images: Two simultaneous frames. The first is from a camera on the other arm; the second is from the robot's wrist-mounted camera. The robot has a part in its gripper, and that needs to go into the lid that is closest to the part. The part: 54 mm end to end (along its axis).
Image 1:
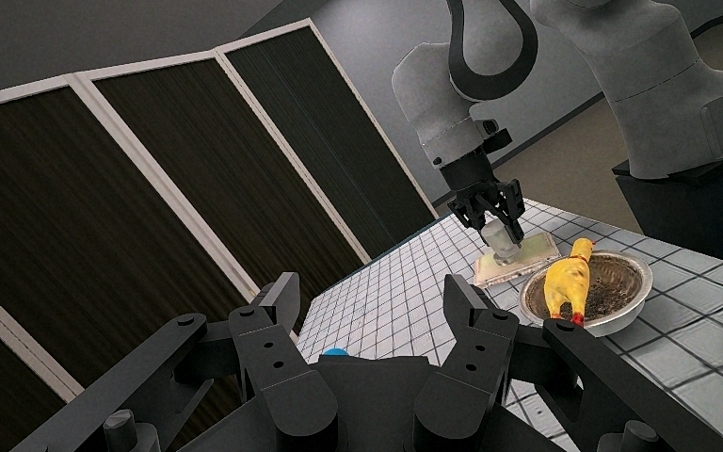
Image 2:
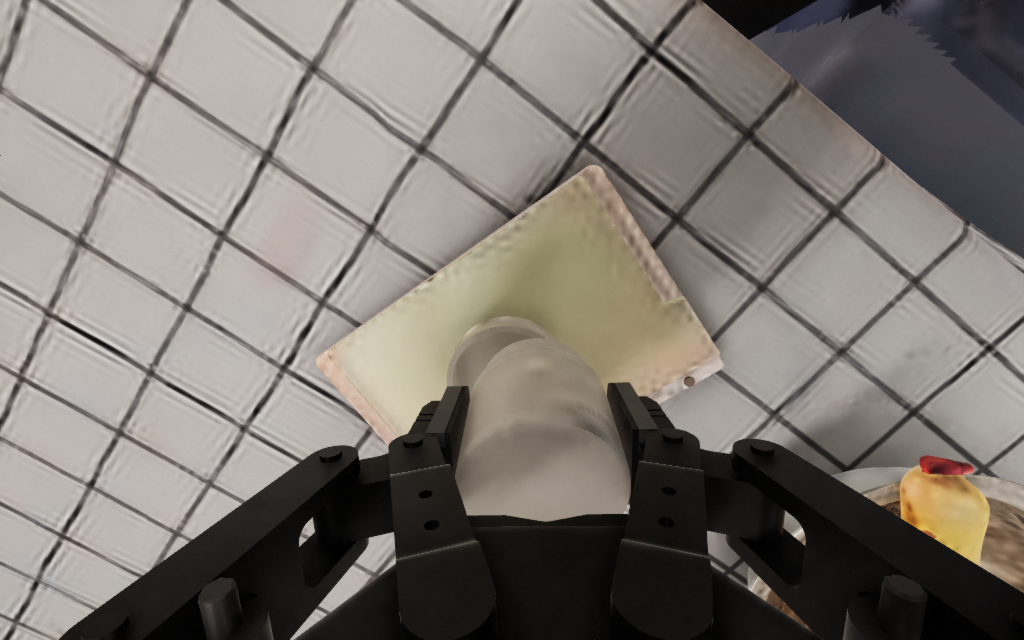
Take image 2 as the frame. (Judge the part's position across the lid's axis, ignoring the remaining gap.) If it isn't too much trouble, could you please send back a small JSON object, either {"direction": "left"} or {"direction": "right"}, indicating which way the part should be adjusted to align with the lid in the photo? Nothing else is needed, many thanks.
{"direction": "left"}
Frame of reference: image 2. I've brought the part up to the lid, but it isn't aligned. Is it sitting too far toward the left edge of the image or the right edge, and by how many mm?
The right edge, 11 mm
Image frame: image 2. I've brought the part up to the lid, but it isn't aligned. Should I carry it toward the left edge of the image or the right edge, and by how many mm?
The left edge, 11 mm
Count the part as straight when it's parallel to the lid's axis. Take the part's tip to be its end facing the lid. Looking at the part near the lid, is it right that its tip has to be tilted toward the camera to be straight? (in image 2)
No
